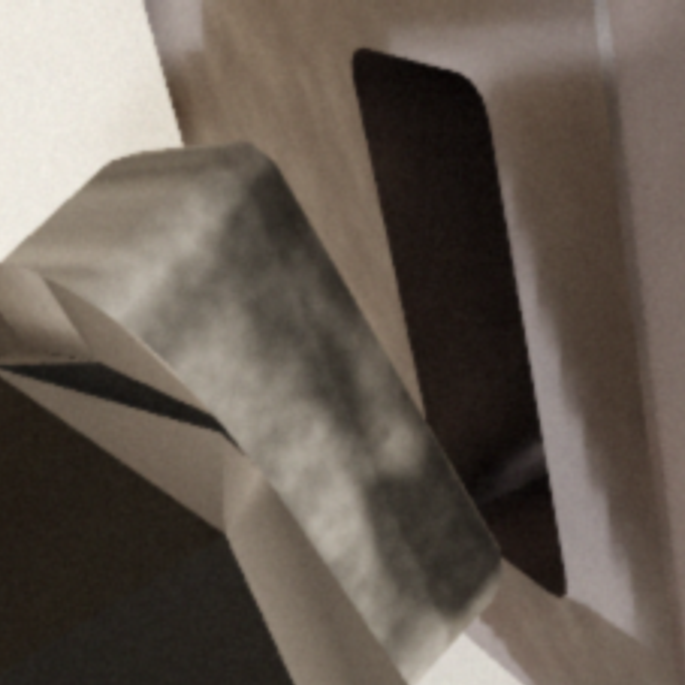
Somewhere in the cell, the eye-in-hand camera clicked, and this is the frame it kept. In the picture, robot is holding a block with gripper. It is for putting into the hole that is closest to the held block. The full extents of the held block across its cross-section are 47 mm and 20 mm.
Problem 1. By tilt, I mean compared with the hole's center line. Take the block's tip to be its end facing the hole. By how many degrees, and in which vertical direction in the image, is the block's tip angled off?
19.2° up

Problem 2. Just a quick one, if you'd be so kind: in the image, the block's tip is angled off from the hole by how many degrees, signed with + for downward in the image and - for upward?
-19.2°

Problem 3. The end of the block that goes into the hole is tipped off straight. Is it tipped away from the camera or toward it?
away

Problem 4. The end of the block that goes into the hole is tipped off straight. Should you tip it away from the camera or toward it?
toward

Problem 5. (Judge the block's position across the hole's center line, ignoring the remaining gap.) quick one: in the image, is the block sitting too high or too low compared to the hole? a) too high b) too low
a

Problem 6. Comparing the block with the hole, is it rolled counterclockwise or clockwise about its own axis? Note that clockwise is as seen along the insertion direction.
Counterclockwise

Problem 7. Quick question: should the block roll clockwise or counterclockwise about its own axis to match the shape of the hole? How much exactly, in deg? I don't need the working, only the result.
Clockwise, 6.5 degrees
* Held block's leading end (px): (330, 360)
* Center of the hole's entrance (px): (461, 333)
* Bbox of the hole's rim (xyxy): [345, 42, 571, 609]
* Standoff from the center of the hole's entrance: 1.1 cm
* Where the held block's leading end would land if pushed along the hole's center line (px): (450, 305)
